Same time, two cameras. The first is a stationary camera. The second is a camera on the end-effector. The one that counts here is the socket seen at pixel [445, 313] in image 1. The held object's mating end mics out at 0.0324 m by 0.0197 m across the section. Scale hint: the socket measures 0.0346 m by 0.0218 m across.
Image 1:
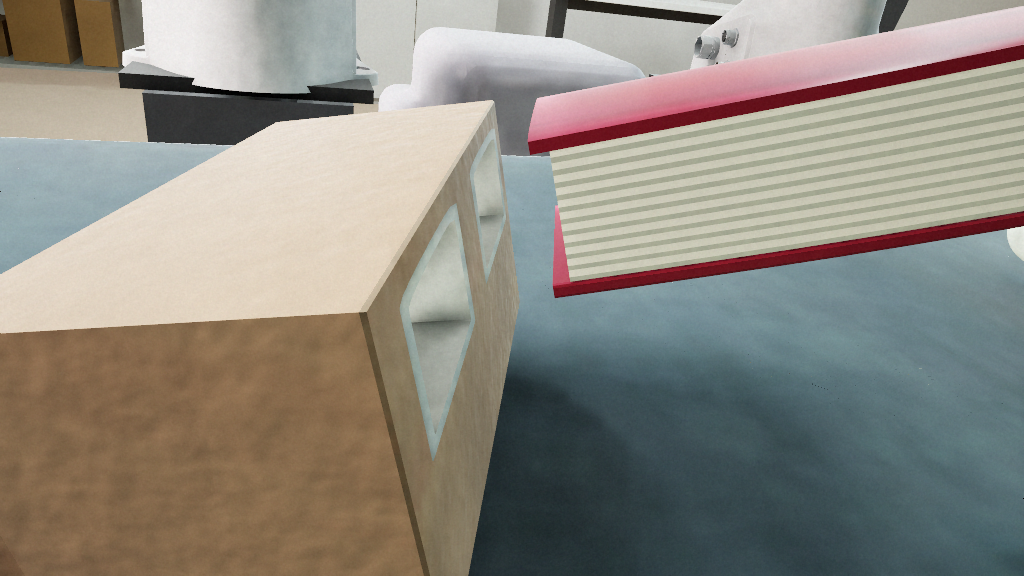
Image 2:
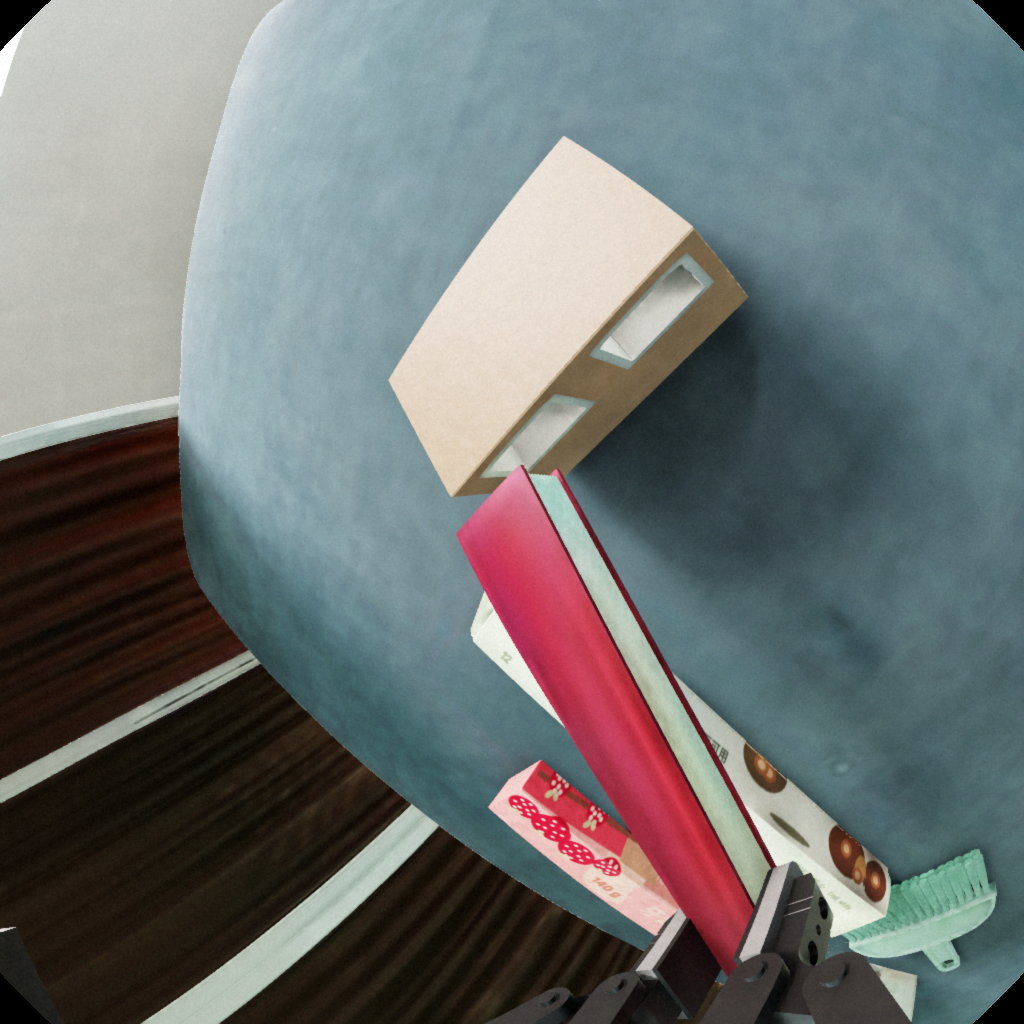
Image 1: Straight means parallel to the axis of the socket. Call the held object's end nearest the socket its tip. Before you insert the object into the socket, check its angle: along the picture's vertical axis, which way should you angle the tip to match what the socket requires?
Up
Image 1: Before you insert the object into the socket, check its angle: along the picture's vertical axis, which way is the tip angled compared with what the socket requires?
Down
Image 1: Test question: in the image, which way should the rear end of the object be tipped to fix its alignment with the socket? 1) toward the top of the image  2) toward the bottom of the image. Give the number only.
2
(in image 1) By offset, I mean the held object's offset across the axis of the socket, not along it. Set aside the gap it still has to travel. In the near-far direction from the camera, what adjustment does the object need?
Move it farther from the camera.
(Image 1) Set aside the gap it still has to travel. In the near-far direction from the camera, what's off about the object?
It's too near the camera.
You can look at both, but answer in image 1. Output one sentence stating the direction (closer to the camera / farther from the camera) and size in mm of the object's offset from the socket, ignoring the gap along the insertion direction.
The object is 16.2 mm closer to the camera.
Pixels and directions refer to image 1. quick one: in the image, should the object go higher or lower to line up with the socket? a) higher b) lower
b
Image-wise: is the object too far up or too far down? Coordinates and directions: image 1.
Too far up
